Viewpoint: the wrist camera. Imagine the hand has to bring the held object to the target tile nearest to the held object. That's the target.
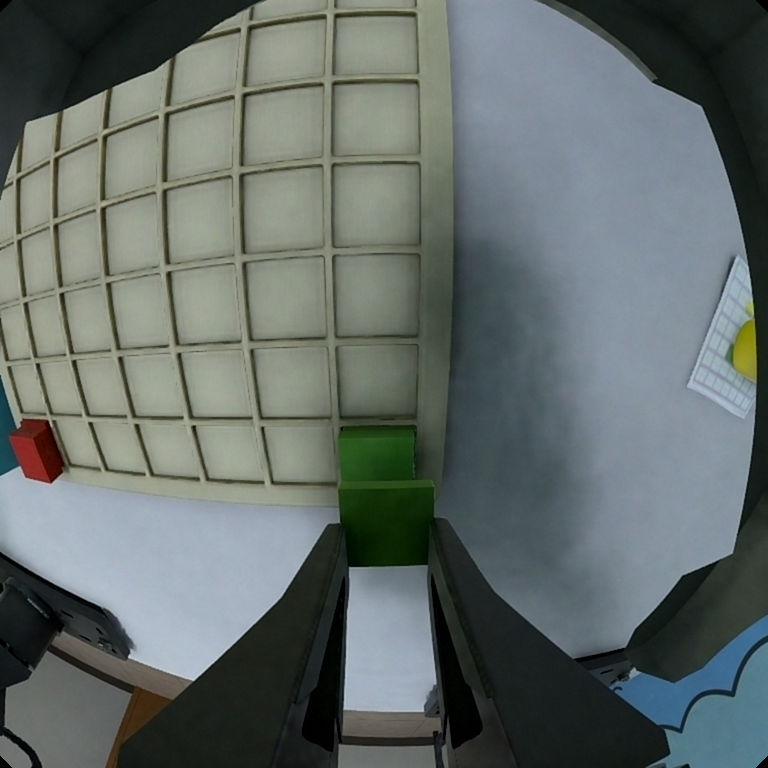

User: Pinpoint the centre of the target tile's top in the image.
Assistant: (376, 469)

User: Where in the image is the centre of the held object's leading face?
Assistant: (386, 520)

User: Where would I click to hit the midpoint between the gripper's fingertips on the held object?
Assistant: (387, 533)

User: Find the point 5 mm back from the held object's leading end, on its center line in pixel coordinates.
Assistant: (387, 529)

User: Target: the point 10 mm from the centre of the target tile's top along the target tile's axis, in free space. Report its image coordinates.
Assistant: (376, 487)

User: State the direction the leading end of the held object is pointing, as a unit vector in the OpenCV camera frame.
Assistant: [-0.01, -0.13, 0.99]

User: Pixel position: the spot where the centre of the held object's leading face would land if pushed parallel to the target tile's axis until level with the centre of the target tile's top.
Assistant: (385, 469)

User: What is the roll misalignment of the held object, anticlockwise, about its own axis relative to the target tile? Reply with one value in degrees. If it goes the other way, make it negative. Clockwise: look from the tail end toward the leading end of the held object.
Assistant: 0

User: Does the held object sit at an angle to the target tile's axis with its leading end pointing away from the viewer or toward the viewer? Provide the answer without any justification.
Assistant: away

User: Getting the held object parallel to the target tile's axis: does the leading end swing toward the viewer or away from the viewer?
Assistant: toward
